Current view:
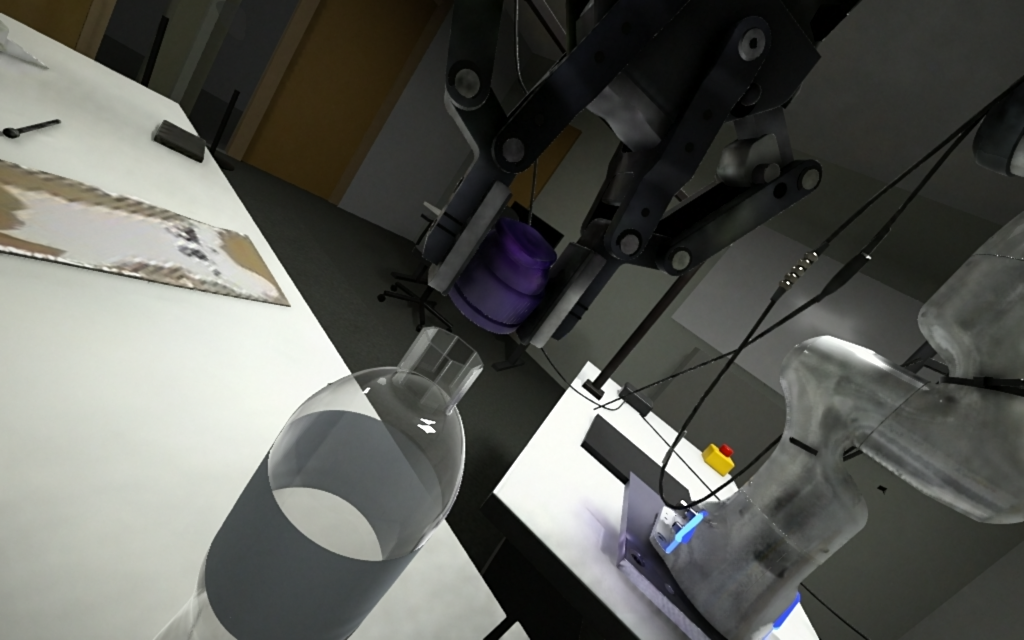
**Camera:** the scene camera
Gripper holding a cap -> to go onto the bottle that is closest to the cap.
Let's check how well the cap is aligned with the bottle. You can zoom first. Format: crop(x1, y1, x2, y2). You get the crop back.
crop(370, 180, 600, 410)
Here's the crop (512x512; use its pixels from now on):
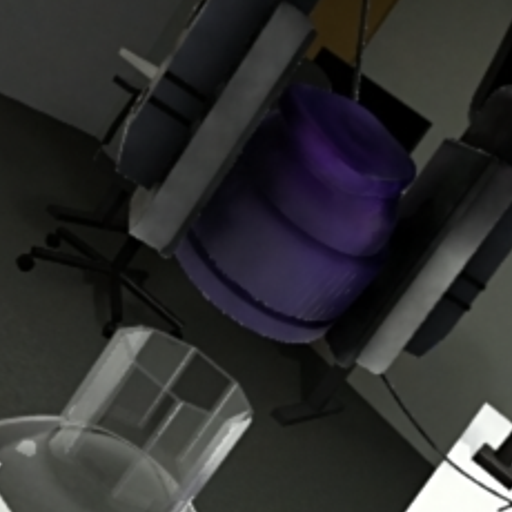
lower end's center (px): (251, 265)
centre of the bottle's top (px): (187, 371)
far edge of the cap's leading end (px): (280, 229)
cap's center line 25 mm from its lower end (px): (347, 152)
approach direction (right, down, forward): [-0.58, 0.79, 0.20]
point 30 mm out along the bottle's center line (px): (290, 227)
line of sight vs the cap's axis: 60°
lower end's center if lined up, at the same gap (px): (260, 269)
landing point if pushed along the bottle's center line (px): (178, 368)

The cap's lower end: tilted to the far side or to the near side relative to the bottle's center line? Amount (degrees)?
far side, 18°

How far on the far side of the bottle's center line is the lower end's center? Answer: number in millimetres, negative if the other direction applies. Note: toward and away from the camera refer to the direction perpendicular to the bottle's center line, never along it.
-1

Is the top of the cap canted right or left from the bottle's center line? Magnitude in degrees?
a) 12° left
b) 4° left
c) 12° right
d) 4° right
d

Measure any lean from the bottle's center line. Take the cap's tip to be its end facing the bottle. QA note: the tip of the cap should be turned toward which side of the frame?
Right
